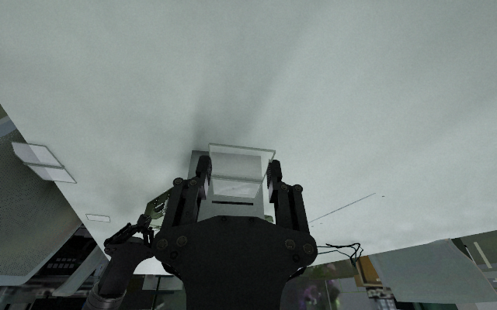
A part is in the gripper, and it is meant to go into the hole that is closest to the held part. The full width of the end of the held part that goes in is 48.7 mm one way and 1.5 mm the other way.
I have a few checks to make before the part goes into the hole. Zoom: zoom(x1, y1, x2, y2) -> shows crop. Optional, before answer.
zoom(190, 120, 300, 230)
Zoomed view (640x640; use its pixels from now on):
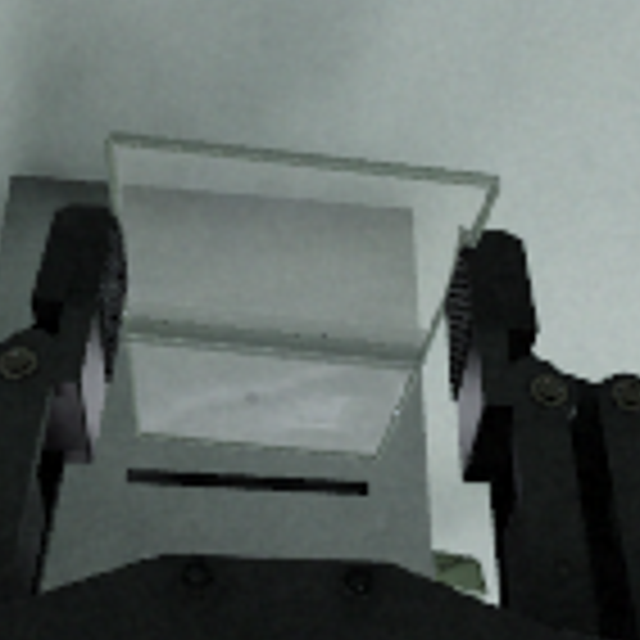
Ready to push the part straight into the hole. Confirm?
No. Tilt the part's rear end 2 deg right and 5 deg away from the camera, pivoting on its leading end. Twist it 4 deg counterclockwise, as seen from its rear end. Move the part 2 mm toward the camera. Then slide it straight in.
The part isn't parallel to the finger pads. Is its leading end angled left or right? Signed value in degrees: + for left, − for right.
+2
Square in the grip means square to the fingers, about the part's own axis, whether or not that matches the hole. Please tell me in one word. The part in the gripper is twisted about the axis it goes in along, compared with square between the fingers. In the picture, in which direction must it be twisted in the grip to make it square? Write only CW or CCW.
CCW
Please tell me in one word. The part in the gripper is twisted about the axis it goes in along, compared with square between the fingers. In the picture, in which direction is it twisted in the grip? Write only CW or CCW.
CW
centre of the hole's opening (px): (249, 482)
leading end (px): (258, 445)
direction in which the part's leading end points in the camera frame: [-0.11, 0.50, 0.86]
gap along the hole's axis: 14 mm
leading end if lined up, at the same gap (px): (256, 456)
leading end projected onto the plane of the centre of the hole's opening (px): (251, 471)
